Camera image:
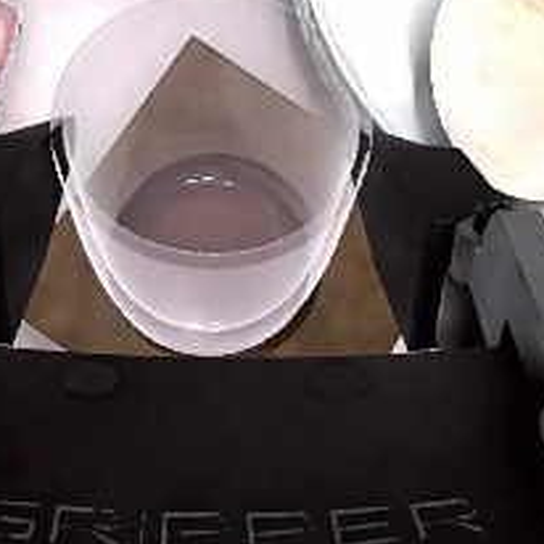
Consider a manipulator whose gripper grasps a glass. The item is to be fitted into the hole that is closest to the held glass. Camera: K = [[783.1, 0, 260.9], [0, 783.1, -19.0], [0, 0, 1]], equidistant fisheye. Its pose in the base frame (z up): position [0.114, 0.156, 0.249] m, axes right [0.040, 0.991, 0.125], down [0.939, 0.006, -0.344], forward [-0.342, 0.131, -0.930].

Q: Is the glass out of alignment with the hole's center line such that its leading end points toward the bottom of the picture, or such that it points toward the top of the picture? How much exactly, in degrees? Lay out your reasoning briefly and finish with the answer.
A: Leading end at (208,260)
50 mm back along its center line: (210,164)
If it were straight, that would be at (224,261)
The difference has a component of 97.4 px toward the top of the picture
At about 5.4 px/mm, that's 97.4 / 5.4 = 18.0 mm
Its back end leans asin(18.0 / 50) = 21° that way, so its leading end points toward the bottom of the picture
Answer: 21 deg down
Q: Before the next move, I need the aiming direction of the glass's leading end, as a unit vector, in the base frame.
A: [0.36, 0.04, -0.93]
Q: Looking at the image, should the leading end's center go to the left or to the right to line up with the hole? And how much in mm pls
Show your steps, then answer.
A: Leading end at (208,260), hole at (216,260)
Gap along the axis ≈ 10.3 mm
Pushed straight in, it lands at (205,260)
Its miss has a component of 10.7 px to the left
Scale that way ≈ 3.93 px/mm
Offset = 10.7 / 3.93 = 2.7 mm
Answer: 2.7 mm right
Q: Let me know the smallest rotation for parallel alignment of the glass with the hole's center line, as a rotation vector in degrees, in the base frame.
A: [-2, 21, 0]
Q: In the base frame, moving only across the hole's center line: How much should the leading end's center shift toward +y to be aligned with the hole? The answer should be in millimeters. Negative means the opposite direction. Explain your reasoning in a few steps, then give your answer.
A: Move to the right ≈ 2.7 mm, along [0.04, 1.00, 0.00]
Move toward the bottom of the picture ≈ -0.1 mm, along [1.00, -0.04, 0.00]
y: 2.7 × 1.0 + -0.1 × -0.04 = 2.7 mm
Answer: 2.7
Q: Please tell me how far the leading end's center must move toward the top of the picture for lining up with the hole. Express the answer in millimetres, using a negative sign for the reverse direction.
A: 0.1
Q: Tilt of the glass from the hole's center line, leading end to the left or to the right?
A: right
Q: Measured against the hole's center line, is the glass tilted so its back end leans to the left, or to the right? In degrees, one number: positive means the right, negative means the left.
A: -3
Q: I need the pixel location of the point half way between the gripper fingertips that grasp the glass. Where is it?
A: (211,133)
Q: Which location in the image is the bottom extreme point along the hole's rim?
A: (216,366)
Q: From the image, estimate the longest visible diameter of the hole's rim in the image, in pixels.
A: 217
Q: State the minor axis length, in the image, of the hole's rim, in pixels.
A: 211
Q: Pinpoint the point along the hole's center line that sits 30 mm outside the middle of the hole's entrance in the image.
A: (226,260)
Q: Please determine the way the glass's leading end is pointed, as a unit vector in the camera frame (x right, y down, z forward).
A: [-0.07, 0.66, 0.75]
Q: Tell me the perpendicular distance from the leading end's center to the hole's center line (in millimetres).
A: 2.7
